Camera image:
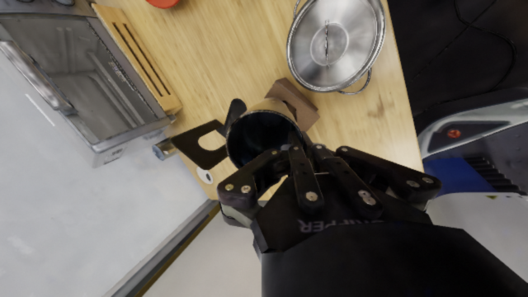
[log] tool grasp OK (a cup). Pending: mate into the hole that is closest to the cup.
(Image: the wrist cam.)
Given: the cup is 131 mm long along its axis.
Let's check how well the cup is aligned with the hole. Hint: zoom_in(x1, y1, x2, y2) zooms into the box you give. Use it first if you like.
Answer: zoom_in(230, 70, 340, 180)
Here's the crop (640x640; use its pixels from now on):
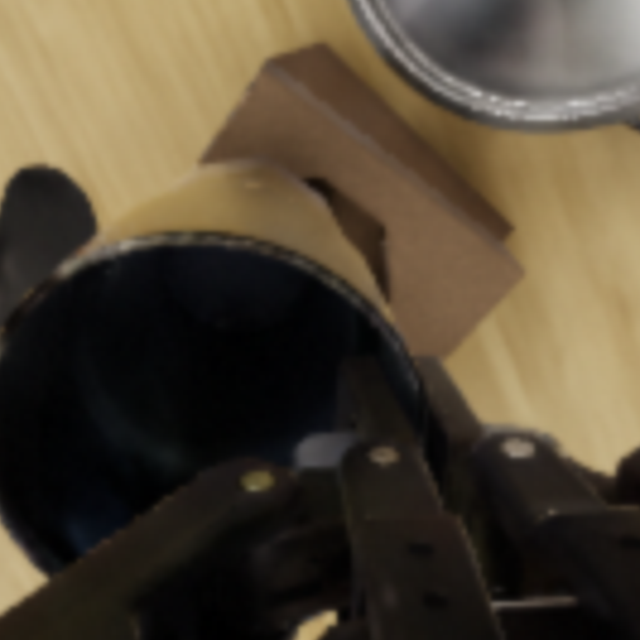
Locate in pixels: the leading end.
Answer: [243, 248]
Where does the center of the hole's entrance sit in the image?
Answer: [292, 279]
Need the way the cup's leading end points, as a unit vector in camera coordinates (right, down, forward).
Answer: [0.10, -0.48, 0.87]
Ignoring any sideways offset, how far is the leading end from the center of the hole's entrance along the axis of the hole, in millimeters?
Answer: Hard to tell from this far: about 0 to 12 mm. A closer look would settle it.
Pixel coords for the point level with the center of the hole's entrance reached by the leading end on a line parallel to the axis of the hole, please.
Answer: [243, 244]
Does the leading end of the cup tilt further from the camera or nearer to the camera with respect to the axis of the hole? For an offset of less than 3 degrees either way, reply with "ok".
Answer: ok
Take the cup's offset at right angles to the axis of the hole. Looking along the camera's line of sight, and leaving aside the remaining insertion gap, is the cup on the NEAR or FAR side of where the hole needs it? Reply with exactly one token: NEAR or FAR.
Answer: NEAR
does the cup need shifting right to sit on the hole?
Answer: yes
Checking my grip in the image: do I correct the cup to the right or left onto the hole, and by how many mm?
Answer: Right, 15 mm
